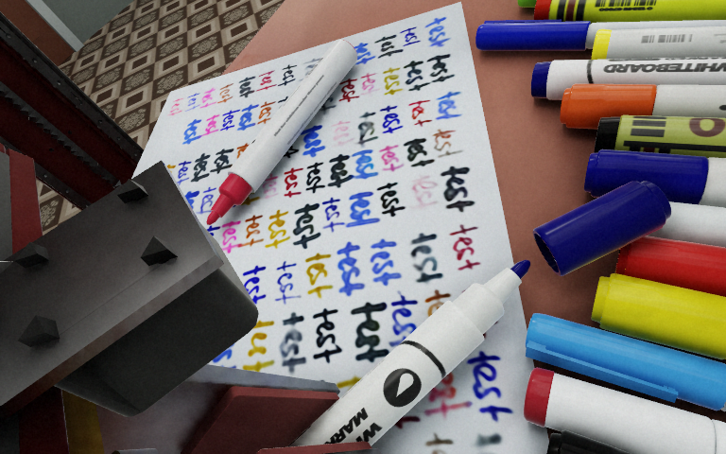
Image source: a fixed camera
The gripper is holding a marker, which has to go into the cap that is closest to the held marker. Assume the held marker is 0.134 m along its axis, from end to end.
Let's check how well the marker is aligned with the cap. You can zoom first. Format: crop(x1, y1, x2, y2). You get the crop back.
crop(410, 190, 560, 340)
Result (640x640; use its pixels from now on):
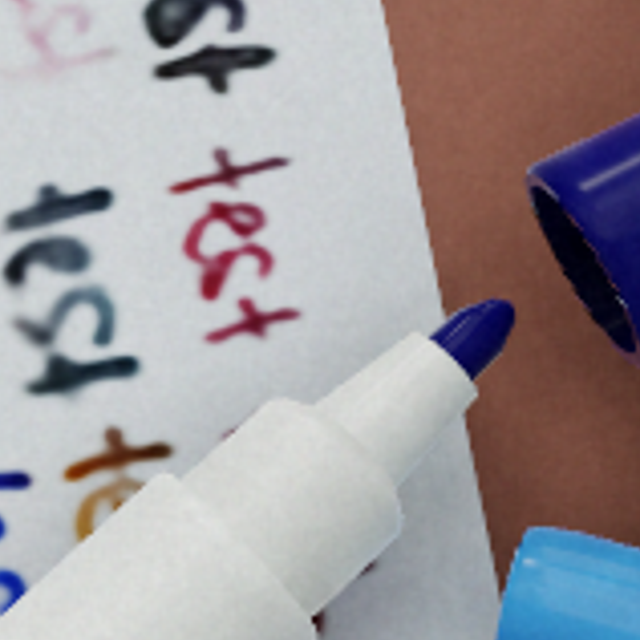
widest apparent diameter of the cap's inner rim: 195 px
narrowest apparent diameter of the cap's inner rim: 34 px
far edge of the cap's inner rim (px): (567, 276)
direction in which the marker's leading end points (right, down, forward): [0.75, -0.66, 0.06]
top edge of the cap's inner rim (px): (533, 185)
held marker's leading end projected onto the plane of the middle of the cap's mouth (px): (581, 268)
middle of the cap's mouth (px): (582, 269)
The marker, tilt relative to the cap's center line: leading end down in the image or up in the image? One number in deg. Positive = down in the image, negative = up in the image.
-16
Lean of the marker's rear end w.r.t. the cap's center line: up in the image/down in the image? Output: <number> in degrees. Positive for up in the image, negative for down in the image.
-16
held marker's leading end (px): (512, 301)
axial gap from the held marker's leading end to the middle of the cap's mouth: 5.3 mm
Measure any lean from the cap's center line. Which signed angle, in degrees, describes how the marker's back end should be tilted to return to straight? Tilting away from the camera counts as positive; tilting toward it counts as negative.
+9°
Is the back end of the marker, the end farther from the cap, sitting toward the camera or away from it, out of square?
Toward the camera
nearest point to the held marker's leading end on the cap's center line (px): (513, 302)
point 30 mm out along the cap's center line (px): (203, 453)
